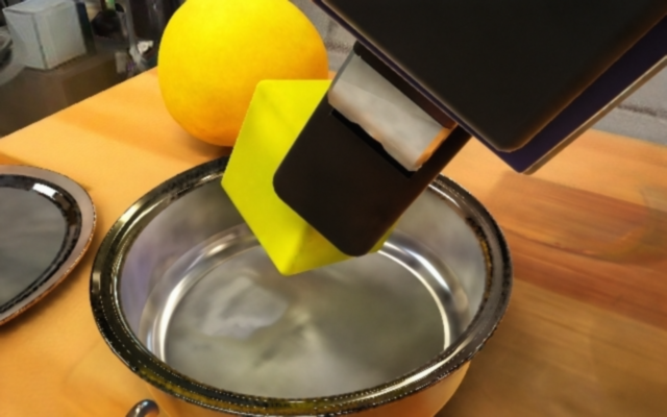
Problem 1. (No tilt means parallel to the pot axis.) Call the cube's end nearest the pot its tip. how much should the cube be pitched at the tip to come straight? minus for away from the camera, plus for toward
+7°
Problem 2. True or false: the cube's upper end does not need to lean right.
true
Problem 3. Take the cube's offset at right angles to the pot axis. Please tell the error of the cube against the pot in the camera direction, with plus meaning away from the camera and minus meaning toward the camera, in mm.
-4.0 mm
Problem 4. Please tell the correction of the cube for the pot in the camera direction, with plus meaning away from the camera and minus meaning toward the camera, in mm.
+4.0 mm
